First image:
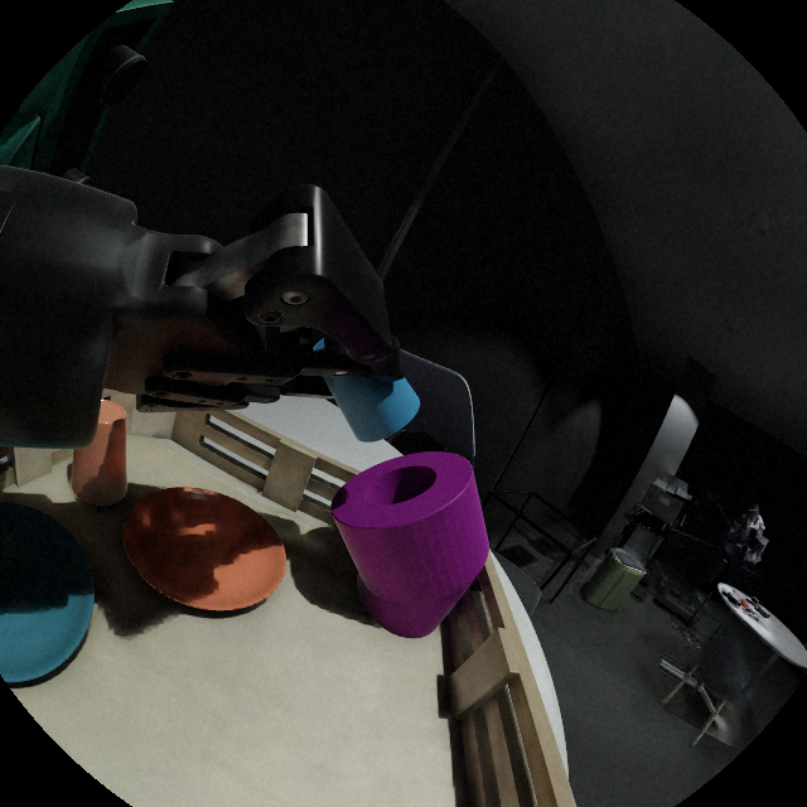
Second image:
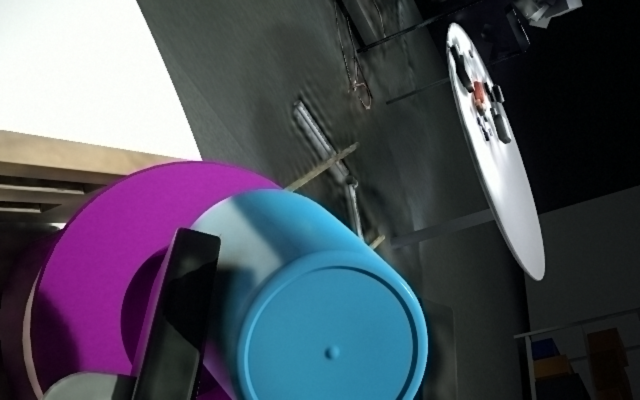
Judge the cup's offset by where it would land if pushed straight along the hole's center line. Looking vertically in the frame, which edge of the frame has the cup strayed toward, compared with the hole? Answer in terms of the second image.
The top edge
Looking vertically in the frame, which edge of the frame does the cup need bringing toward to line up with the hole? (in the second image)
The bottom edge
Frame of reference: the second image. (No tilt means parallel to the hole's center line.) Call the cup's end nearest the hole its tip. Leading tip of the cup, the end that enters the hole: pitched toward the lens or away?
Away
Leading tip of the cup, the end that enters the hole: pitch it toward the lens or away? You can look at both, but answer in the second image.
Toward the lens
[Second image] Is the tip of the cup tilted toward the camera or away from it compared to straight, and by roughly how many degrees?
Away from the camera, 12°
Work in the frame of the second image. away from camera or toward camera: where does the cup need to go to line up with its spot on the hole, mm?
toward camera, 4 mm
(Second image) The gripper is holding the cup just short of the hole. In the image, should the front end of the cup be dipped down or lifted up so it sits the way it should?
down
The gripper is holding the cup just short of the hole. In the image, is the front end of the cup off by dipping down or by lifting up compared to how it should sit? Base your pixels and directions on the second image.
up
